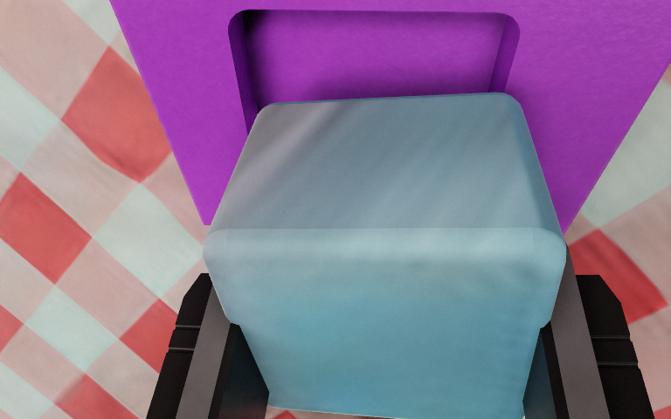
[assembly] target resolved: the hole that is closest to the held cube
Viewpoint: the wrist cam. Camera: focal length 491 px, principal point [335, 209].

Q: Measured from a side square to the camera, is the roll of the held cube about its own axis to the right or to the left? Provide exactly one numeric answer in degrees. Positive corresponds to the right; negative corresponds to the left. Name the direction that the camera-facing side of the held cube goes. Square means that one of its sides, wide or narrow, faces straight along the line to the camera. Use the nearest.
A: -5
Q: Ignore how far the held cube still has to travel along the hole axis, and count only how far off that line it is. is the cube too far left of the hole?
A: no
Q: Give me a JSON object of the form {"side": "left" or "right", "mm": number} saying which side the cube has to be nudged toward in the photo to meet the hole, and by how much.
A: {"side": "left", "mm": 5.0}
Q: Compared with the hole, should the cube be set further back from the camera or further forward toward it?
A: Further forward
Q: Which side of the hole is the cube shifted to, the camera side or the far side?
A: The far side, 12.8 mm.
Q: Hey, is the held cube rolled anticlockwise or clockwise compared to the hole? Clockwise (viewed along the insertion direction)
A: anticlockwise
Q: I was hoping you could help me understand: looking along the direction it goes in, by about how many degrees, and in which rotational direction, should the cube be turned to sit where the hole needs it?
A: 6° clockwise
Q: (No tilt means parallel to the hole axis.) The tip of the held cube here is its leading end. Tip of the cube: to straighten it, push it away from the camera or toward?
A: Toward
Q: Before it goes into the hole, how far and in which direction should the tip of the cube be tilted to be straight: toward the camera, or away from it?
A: 10° toward the camera
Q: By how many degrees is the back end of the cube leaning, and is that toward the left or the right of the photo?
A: 2°, toward the left.
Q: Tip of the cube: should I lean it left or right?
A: Left.
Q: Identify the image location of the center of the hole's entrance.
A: [366, 127]
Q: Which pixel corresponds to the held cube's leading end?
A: [388, 197]
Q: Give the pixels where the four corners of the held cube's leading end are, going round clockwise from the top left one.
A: [250, 99], [525, 86], [496, 273], [295, 271]
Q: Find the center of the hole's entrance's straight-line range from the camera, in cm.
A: 10.8 cm
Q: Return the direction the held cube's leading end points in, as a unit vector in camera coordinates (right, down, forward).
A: [0.11, -0.67, 0.73]
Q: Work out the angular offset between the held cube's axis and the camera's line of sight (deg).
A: 41
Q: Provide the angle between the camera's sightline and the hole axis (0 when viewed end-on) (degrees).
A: 44
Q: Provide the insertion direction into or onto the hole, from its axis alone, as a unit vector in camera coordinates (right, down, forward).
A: [0.07, -0.80, 0.60]
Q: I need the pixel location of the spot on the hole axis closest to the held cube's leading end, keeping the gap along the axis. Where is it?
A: [365, 158]
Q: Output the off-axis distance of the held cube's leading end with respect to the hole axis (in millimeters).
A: 13.7
